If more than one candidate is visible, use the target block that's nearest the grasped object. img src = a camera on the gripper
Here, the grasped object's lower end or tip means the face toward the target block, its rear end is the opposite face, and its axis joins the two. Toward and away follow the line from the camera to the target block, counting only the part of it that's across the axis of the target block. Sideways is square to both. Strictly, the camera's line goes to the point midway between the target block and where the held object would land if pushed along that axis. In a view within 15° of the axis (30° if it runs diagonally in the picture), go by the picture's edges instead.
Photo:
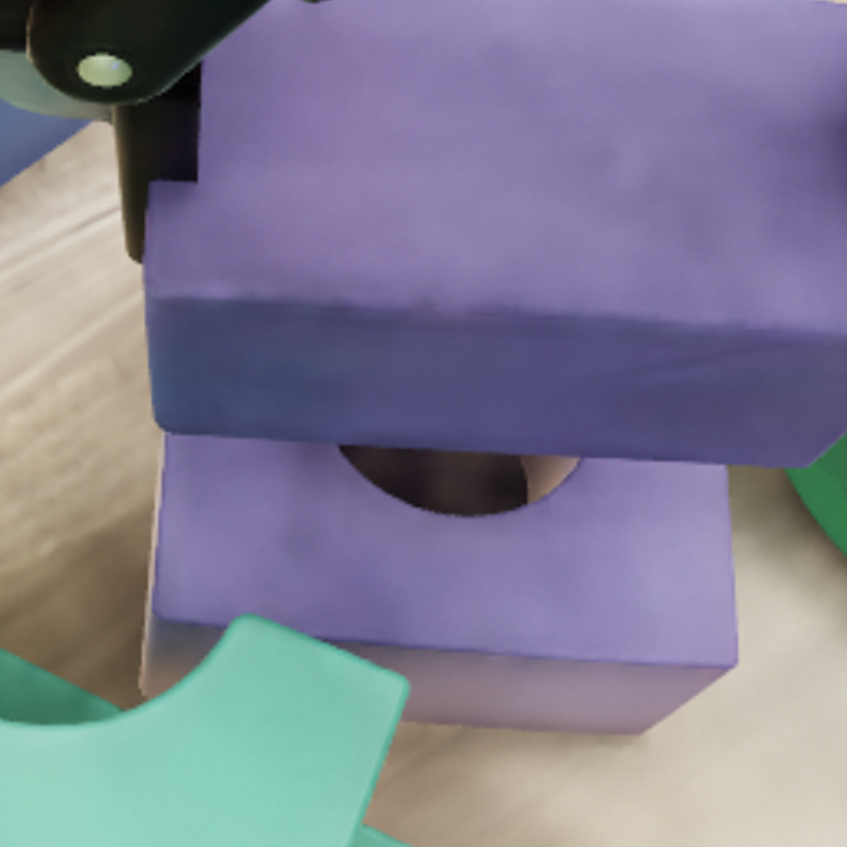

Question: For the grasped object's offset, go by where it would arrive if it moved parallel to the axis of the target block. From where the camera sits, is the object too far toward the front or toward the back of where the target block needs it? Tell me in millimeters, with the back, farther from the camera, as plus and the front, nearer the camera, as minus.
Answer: -6.0 mm

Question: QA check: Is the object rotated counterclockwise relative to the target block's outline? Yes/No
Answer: Yes

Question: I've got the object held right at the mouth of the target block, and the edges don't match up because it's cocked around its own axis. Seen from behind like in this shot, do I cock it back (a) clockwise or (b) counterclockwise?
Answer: a

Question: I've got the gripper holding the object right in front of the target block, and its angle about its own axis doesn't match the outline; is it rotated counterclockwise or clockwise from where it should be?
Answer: It's rotated 2° counterclockwise from where it should be.

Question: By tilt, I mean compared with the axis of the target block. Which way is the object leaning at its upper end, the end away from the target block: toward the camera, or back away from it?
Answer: Toward the camera
